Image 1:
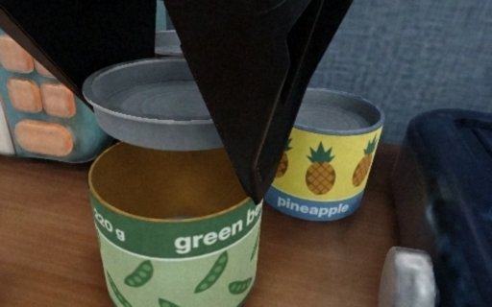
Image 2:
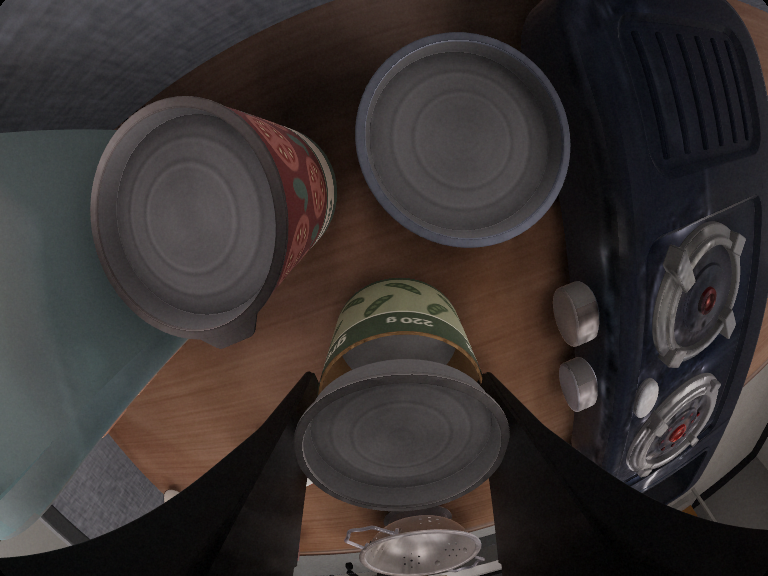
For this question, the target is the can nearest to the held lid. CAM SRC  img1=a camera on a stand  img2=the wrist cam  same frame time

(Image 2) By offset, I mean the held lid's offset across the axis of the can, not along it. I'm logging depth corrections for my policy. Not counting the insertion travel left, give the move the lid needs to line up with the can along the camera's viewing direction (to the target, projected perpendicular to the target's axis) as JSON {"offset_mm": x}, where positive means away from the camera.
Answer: {"offset_mm": 5}

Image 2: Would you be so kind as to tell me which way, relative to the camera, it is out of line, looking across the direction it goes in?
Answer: Toward the camera

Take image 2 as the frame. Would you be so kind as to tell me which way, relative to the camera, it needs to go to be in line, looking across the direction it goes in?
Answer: Away from the camera

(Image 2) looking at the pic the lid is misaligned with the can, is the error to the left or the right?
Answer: to the left

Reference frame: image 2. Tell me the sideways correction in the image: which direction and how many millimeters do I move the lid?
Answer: Right, 1 mm

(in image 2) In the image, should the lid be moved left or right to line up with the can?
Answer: Right
